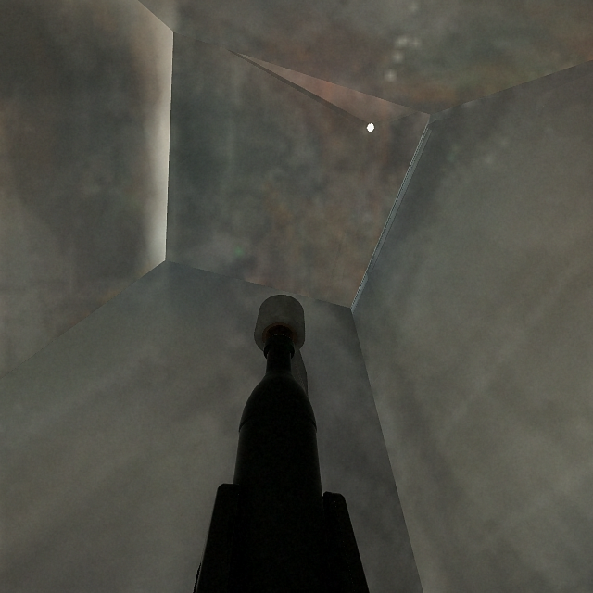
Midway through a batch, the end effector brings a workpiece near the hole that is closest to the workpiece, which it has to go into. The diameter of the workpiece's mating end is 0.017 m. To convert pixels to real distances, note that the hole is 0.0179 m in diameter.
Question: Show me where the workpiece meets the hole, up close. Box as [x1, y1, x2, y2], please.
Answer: [210, 290, 410, 490]
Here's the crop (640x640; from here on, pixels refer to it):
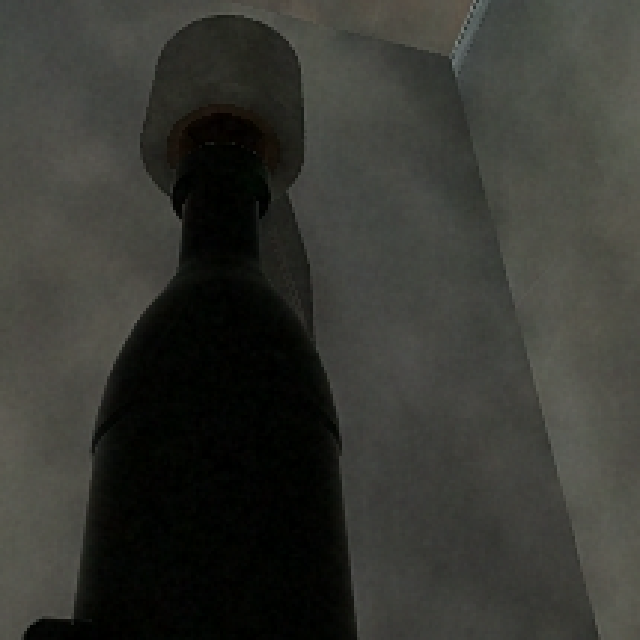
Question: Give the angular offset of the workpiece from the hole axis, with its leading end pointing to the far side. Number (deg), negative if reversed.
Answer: -6
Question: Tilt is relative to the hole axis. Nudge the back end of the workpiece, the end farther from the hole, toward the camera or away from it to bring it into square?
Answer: Toward the camera
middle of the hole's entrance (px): (222, 151)
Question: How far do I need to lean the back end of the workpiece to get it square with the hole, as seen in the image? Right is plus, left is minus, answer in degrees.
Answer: -3°
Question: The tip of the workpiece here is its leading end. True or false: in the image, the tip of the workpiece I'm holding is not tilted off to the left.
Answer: False
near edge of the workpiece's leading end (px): (224, 139)
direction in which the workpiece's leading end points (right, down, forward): [-0.04, -0.57, 0.82]
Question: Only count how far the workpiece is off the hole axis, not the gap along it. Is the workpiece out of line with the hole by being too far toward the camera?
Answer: Yes
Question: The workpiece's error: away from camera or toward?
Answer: Toward the camera.
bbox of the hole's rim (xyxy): [176, 113, 269, 187]
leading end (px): (221, 175)
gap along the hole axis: 16 mm
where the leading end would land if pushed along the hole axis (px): (225, 123)
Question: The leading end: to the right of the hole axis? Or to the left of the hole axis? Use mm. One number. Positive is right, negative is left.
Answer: 0
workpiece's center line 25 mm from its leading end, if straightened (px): (213, 280)
